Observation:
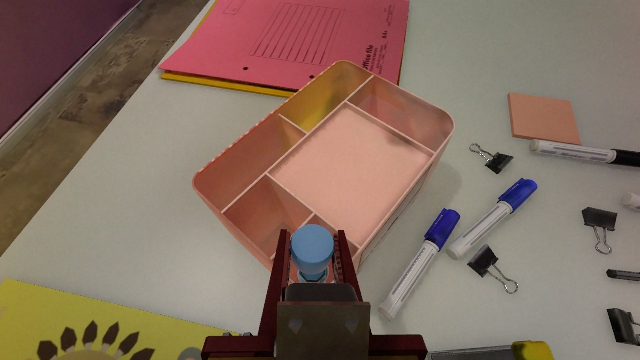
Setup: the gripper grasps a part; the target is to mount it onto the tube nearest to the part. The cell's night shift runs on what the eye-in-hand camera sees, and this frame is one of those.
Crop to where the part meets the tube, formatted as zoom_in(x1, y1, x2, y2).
zoom_in(260, 190, 360, 290)
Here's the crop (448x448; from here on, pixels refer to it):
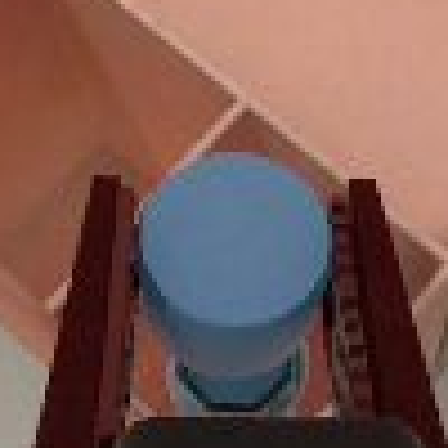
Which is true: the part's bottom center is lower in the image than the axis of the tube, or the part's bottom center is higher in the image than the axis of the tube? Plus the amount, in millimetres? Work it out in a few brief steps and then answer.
Bottom at [229, 299], tube at [235, 351]
Gap along the axis ≈ 22.9 mm
Pushed straight on, it lands at [236, 336]
Its miss has a component of 14.6 px toward the top of the picture
Scale that way ≈ 6.14 px/mm
Offset = 14.6 / 6.14 = 2.4 mm
Answer: higher, 2.4 mm
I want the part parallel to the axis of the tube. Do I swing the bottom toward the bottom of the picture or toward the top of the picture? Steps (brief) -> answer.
Bottom at [229, 299]
20 mm back along its center line: [235, 238]
If it were straight, that would be at [221, 259]
The difference has a component of 21.6 px toward the top of the picture
At about 7.11 px/mm, that's 21.6 / 7.11 = 3.0 mm
Its top leans asin(3.0 / 20) = 9° that way, so its bottom points toward the bottom of the picture
Answer: up
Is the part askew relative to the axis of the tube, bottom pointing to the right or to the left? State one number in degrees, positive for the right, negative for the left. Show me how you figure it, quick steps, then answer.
Bottom at [229, 299]
20 mm back along its center line: [235, 238]
If it were straight, that would be at [221, 259]
The difference has a component of 13.5 px to the right
At about 7.25 px/mm, that's 13.5 / 7.25 = 1.9 mm
Its top leans asin(1.9 / 20) = 5° that way, so its bottom points to the left
Answer: -5
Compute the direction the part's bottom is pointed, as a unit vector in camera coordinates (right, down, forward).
[-0.07, 0.63, 0.77]
